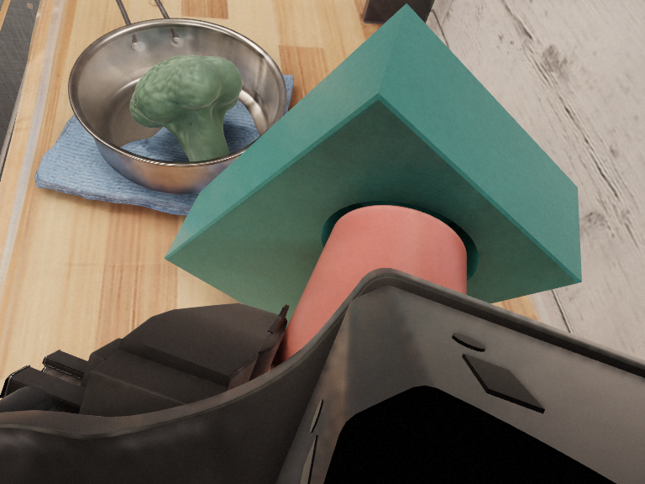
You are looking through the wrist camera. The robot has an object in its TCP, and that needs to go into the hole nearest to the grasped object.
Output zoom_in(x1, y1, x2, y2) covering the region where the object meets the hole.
zoom_in(180, 0, 510, 330)
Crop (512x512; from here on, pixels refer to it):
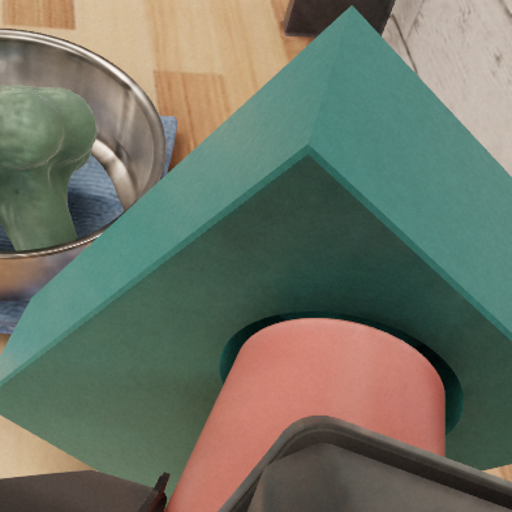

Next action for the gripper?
Shift the object 13.3 mm away from the viewer. Then slide it straight in.

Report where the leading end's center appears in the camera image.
[337, 384]

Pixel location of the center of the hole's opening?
[336, 392]

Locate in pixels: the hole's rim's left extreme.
[219, 367]

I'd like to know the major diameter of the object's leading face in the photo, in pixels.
213 px

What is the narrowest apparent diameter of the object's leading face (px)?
119 px

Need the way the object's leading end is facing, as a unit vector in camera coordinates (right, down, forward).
[0.27, -0.80, 0.54]

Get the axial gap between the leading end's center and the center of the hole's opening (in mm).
7.4 mm

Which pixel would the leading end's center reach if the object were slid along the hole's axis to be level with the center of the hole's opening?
[345, 347]
